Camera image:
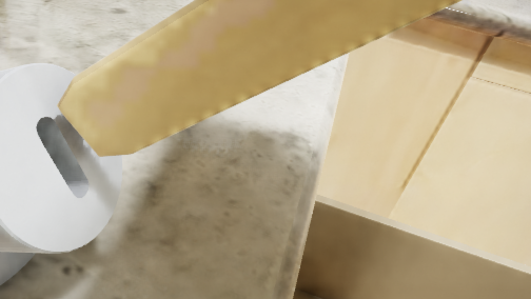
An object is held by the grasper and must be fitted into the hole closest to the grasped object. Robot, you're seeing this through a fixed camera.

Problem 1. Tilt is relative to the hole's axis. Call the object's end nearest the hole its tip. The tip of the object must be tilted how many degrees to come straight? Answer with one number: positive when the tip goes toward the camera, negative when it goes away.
+7°
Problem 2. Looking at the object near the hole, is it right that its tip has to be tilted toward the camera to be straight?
Yes
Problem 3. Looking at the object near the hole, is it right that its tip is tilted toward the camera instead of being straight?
No
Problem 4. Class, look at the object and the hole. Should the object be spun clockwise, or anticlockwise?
clockwise
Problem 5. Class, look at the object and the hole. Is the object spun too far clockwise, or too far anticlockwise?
anticlockwise
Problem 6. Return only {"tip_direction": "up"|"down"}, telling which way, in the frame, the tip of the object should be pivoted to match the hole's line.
{"tip_direction": "up"}
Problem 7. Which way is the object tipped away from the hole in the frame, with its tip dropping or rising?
dropping
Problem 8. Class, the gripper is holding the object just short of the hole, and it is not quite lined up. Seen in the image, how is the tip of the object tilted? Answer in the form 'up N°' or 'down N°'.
down 14°
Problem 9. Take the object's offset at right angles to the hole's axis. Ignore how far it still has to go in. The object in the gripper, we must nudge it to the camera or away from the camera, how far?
To the camera, 1.5 mm.
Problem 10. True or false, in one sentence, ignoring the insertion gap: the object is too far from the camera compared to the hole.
True, it is too far from the camera.
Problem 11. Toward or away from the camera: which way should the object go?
Toward the camera
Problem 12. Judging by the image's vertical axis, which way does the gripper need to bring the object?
Down
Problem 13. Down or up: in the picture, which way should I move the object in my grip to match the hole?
down
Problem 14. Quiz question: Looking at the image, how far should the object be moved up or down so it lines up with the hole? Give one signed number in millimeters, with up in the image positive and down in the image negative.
-5.7 mm
